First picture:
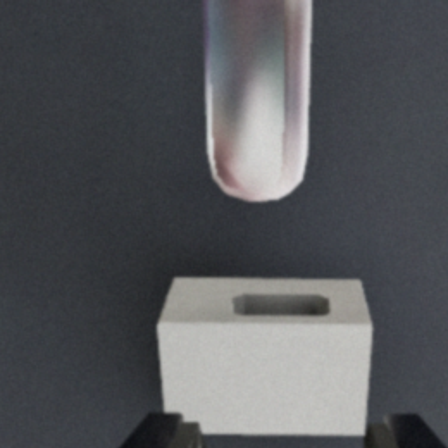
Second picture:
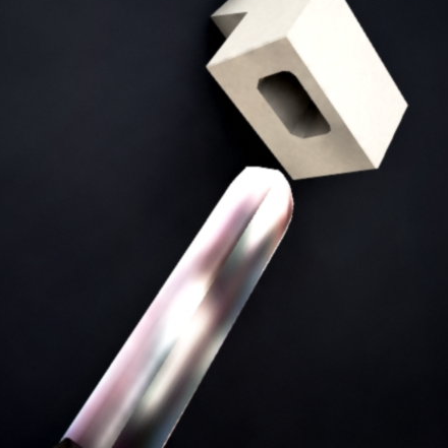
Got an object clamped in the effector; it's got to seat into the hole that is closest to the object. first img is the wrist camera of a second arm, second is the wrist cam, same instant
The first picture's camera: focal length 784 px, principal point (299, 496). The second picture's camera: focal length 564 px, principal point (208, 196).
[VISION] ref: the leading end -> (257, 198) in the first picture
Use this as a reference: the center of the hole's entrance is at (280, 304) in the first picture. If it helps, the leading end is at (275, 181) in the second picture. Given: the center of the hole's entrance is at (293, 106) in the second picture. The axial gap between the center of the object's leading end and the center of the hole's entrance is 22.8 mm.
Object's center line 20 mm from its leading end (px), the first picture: (257, 83)
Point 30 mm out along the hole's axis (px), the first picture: (281, 156)
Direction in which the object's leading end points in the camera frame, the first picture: [-0.03, 0.84, 0.54]
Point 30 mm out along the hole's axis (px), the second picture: (240, 191)
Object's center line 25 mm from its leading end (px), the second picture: (223, 264)
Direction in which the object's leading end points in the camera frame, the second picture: [0.50, -0.73, 0.47]
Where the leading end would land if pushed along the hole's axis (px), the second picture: (312, 117)
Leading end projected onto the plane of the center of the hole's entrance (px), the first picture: (258, 309)

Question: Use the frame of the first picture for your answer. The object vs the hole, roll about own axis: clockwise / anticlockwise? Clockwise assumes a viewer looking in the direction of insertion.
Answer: Clockwise

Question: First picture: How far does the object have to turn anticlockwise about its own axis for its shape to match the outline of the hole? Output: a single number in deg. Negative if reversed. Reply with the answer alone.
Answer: 20.3

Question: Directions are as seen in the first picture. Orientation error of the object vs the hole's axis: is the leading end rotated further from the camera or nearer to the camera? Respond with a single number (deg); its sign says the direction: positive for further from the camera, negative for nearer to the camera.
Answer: -1.1

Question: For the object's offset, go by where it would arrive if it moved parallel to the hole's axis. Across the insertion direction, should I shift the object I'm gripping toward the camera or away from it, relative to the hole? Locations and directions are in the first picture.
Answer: I should shift it away from the camera.

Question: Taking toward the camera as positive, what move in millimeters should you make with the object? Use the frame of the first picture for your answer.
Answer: -3.2 mm

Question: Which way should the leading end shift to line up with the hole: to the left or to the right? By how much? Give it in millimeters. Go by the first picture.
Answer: 4.8 mm right

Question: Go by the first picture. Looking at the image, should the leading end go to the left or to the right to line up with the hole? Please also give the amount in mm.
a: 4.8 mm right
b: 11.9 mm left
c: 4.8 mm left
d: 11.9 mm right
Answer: a

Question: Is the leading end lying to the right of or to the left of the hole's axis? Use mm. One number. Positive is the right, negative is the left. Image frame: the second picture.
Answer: 5.7

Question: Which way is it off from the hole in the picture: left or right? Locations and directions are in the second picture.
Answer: Right
